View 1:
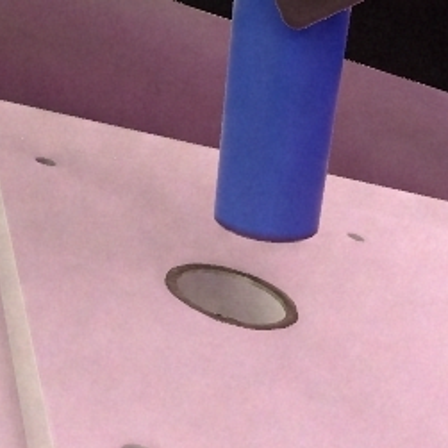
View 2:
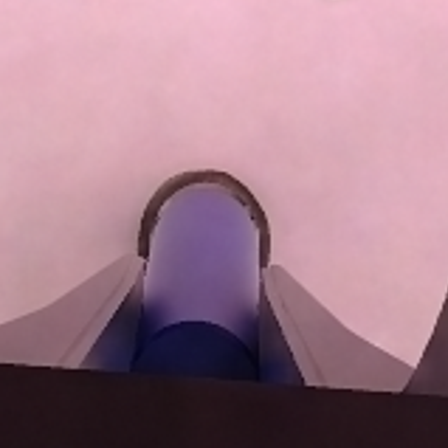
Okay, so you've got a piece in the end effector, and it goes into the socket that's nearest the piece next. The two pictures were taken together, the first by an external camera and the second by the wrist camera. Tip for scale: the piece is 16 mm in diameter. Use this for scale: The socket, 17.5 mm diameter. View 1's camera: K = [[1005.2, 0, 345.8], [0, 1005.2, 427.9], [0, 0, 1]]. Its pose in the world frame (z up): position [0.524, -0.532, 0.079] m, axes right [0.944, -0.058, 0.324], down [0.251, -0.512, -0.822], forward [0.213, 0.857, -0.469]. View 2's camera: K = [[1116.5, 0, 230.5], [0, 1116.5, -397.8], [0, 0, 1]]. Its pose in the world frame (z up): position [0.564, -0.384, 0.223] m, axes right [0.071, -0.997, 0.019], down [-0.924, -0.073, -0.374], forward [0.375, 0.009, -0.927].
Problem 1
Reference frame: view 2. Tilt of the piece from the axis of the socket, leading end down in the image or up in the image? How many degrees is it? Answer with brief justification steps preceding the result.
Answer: Leading end at (205, 244)
30 mm back along its center line: (199, 329)
If it were straight, that would be at (204, 282)
The difference has a component of 47.6 px down in the image
At about 9.2 px/mm, that's 47.6 / 9.2 = 5.2 mm
Its back end leans asin(5.2 / 30) = 10° that way, so its leading end points up in the image
So: up, 10°
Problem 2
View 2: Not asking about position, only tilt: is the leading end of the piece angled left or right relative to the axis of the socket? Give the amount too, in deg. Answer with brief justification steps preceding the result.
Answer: Leading end at (205, 244)
30 mm back along its center line: (199, 329)
If it were straight, that would be at (204, 282)
The difference has a component of 4.9 px left
At about 7.91 px/mm, that's 4.9 / 7.91 = 0.6 mm
Its back end leans asin(0.6 / 30) = 1° that way, so its leading end points right
So: right, 1°
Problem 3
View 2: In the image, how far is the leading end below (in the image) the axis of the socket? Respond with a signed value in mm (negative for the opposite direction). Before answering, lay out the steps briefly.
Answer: Leading end at (205, 244), socket at (204, 244)
Gap along the axis ≈ 12.6 mm
Pushed straight in, it lands at (205, 232)
Its miss has a component of 11.6 px up in the image
Scale that way ≈ 7.03 px/mm
Offset = 11.6 / 7.03 = 1.7 mm
So: -1.7
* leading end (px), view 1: (265, 225)
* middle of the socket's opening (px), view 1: (232, 295)
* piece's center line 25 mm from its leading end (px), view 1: (286, 53)
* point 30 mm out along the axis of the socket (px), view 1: (289, 110)
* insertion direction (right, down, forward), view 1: [-0.32, 0.82, 0.47]
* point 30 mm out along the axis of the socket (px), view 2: (203, 278)
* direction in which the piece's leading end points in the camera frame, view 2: [0.00, 0.21, 0.98]
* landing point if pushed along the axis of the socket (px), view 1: (243, 298)
